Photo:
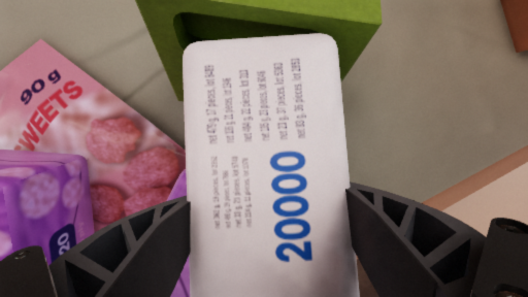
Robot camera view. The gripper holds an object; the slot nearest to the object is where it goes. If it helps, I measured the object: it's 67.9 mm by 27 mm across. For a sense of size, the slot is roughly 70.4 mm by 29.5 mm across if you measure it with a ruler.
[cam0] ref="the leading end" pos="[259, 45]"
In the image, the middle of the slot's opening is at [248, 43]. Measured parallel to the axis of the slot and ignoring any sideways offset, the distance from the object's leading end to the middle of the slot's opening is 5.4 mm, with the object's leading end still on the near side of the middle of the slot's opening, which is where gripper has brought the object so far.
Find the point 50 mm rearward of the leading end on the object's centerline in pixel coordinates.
[265, 153]
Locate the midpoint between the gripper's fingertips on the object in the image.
[268, 196]
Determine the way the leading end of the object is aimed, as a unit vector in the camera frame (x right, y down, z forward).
[-0.06, -0.99, 0.09]
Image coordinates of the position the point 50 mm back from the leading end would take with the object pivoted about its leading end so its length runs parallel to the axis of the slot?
[248, 147]
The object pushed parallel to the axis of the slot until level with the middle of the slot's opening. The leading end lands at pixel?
[260, 35]
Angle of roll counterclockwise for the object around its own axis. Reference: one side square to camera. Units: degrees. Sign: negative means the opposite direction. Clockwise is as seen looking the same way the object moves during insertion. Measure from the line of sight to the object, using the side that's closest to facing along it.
0
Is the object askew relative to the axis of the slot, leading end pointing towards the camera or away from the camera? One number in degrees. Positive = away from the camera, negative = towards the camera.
-12
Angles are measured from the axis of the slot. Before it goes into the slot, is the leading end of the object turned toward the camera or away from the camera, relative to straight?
toward
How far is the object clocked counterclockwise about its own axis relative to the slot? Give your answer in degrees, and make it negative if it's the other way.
7
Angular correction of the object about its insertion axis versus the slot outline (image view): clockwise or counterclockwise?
clockwise
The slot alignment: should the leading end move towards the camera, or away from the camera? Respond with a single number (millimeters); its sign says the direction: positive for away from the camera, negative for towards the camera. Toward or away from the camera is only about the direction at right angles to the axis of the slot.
6.5
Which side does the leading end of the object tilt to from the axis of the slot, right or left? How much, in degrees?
Left, 9°
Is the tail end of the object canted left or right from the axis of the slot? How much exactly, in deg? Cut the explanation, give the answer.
Right, 9°
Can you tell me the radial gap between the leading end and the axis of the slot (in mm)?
8.2 mm
